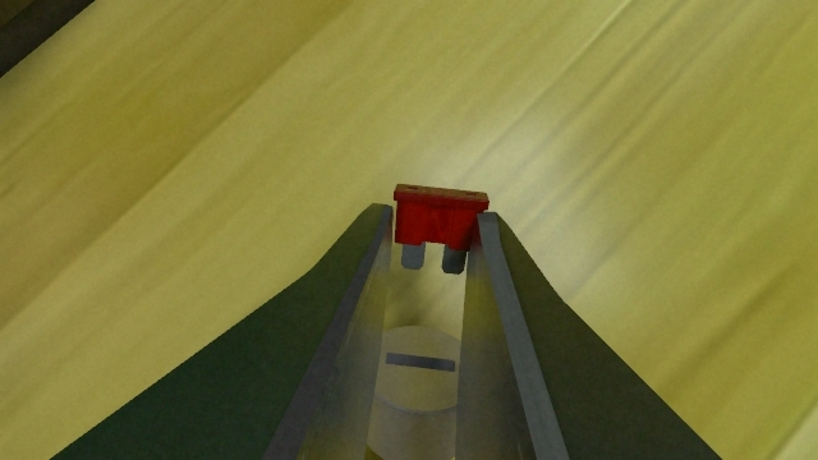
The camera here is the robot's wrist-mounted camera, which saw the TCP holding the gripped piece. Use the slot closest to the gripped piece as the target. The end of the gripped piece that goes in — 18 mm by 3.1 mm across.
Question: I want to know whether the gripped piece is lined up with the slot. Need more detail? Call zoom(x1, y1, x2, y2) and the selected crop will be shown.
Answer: zoom(210, 70, 590, 450)
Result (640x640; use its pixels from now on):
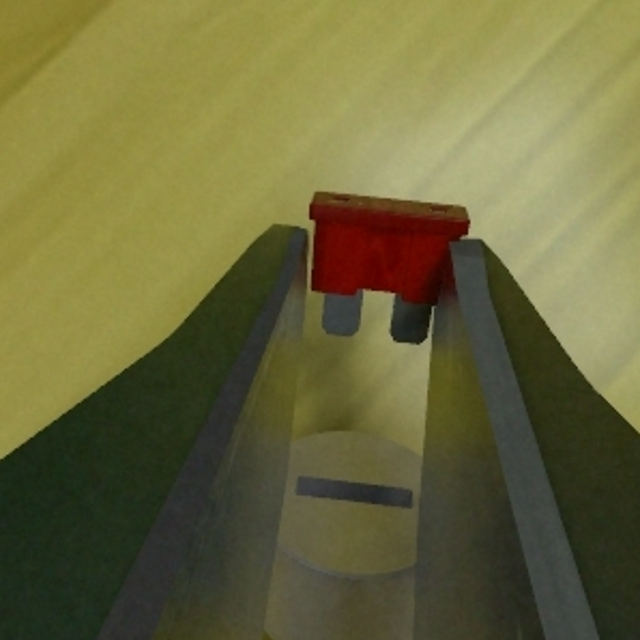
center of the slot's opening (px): (354,491)
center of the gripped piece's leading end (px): (373,338)
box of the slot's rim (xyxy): [294, 475, 413, 509]
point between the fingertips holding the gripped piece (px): (373,318)
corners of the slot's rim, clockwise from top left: (297,475), (412,489), (413,509), (294,494)
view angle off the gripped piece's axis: 57 degrees
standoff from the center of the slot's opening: 31.8 mm
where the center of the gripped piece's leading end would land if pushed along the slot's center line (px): (351,519)
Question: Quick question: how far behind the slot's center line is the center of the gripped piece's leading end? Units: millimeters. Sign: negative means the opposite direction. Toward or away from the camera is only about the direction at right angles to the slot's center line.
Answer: -6.1
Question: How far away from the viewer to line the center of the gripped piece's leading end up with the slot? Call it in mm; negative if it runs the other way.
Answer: 6.1
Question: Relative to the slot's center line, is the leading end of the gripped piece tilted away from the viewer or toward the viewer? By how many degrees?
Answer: away, 5 degrees
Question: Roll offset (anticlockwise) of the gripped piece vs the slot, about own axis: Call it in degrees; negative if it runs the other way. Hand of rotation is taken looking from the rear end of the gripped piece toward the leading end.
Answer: -1
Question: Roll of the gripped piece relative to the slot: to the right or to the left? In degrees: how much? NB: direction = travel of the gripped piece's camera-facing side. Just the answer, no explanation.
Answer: left, 1 degree
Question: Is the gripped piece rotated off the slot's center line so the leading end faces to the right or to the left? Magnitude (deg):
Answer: 0 degrees
